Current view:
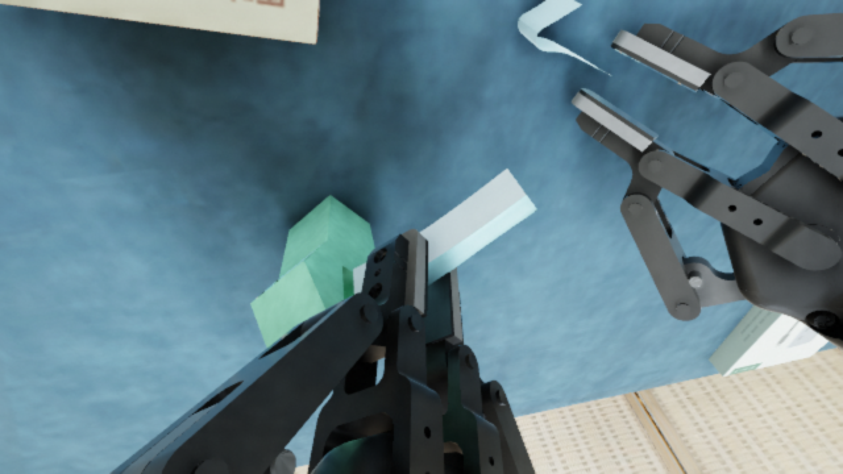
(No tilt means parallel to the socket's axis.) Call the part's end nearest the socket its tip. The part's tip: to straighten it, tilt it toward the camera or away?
Away, by 2°.
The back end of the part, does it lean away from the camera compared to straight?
Yes
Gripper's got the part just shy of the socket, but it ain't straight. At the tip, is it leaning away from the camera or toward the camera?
Toward
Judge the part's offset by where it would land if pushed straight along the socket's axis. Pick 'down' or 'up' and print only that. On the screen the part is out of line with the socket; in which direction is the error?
down
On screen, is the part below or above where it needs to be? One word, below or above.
below
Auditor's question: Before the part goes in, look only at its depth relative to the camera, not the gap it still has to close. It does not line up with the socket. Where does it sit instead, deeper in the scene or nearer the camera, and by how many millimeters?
Nearer the camera, 2.0 mm
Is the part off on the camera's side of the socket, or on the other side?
the camera's side
